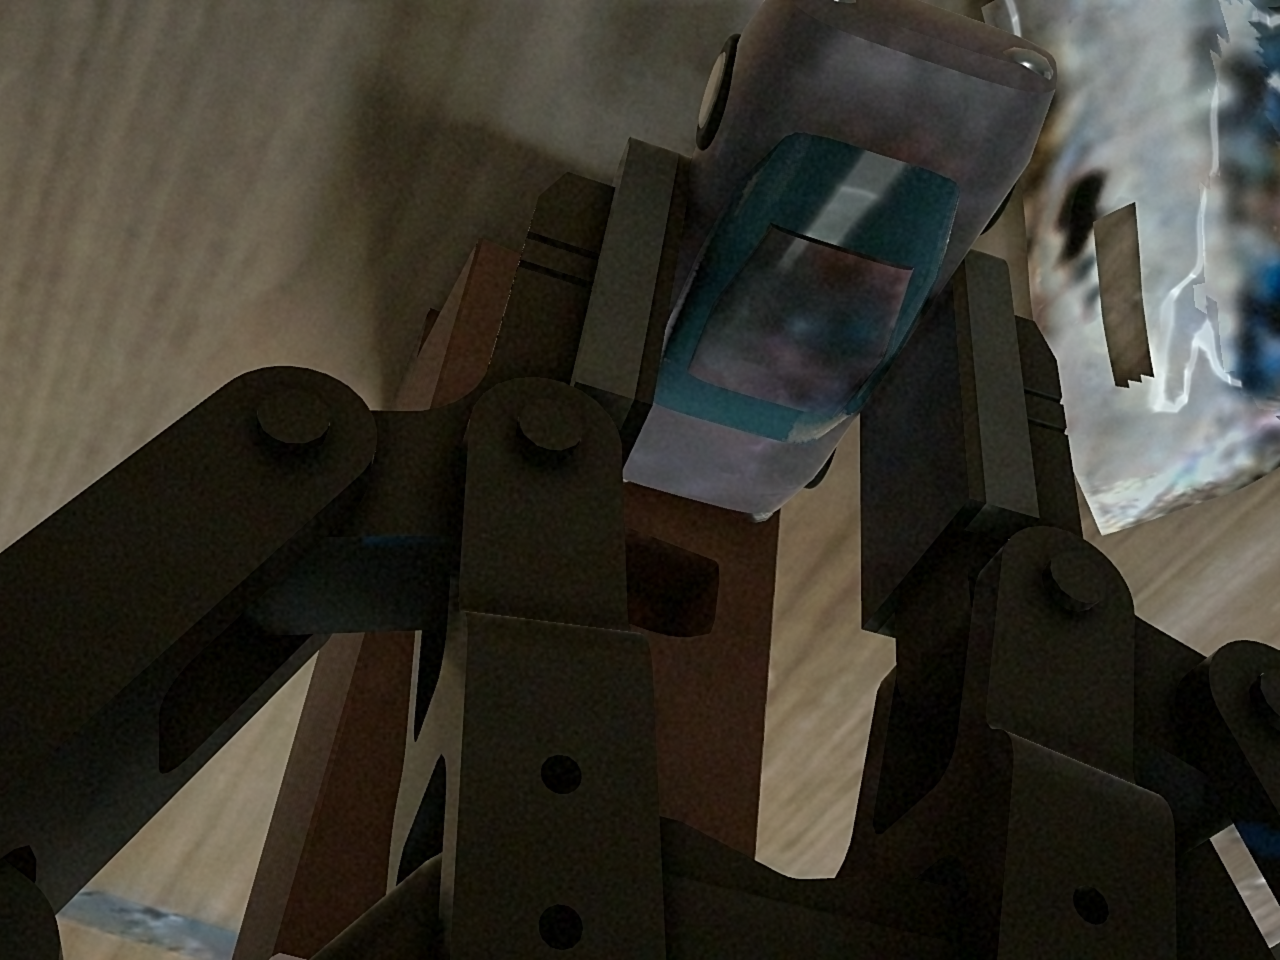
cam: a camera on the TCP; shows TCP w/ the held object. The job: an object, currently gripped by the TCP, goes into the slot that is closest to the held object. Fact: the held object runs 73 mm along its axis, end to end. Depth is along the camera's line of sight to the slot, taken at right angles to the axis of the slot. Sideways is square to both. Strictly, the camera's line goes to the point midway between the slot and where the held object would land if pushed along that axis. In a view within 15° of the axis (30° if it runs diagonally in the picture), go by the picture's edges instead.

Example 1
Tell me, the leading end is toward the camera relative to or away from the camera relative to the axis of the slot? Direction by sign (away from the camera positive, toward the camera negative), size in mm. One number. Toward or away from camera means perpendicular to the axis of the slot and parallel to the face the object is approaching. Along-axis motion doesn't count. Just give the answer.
8.6
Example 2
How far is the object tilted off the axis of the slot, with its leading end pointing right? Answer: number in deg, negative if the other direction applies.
9
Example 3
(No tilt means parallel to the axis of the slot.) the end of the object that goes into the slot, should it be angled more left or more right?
left
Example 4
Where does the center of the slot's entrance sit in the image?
[613, 569]
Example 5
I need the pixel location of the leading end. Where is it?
[676, 487]
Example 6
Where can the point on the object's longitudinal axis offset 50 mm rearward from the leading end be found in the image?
[828, 202]
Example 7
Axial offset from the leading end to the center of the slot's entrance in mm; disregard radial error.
10.6 mm
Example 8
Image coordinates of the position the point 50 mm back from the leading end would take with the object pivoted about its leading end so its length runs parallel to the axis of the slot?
[901, 241]
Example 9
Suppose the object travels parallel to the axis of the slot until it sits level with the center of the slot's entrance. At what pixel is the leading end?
[641, 525]
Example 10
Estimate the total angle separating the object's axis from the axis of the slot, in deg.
9°
